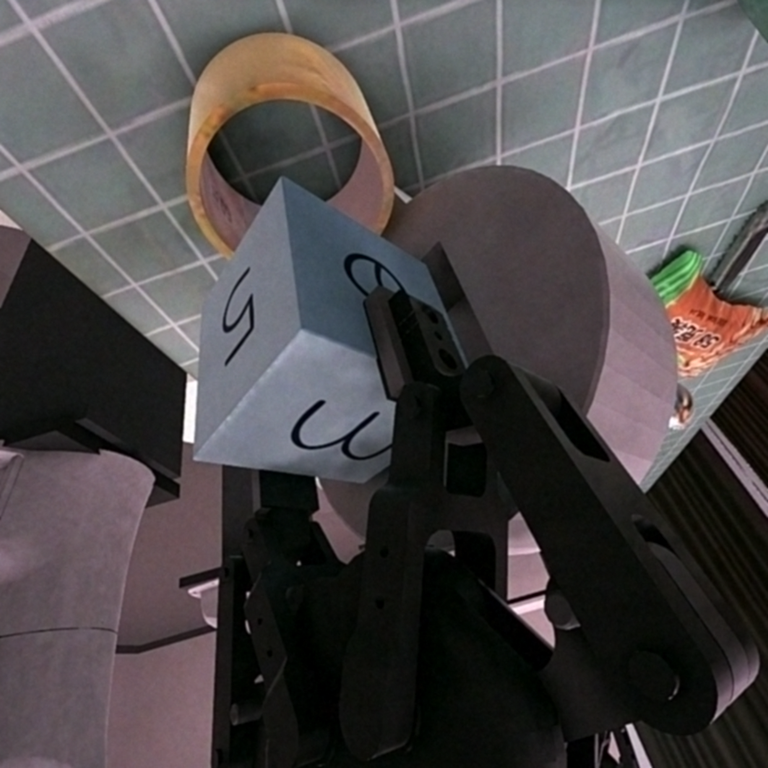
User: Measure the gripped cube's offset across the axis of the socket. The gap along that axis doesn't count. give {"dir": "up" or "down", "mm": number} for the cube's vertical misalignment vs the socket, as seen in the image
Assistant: {"dir": "down", "mm": 10.4}
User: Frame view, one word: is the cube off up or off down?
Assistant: down
